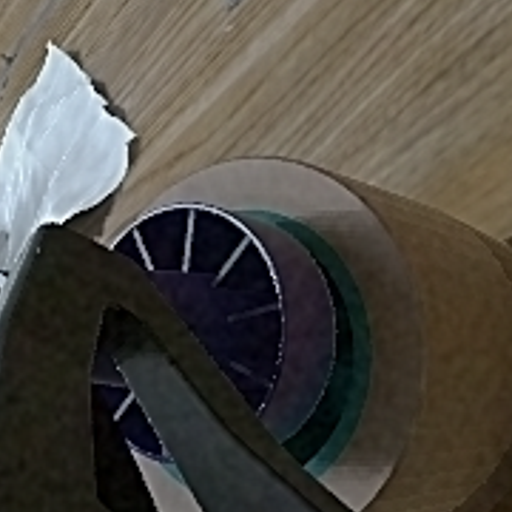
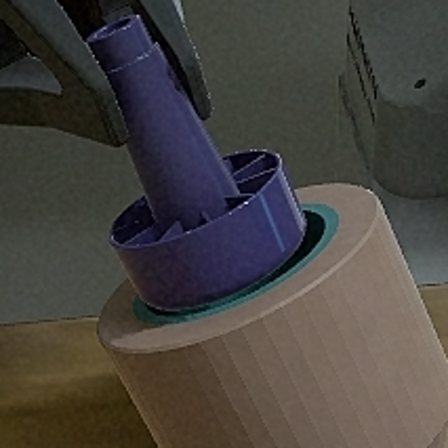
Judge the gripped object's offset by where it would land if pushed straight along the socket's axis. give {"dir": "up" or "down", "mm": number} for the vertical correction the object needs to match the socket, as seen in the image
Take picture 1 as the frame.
{"dir": "down", "mm": 3}
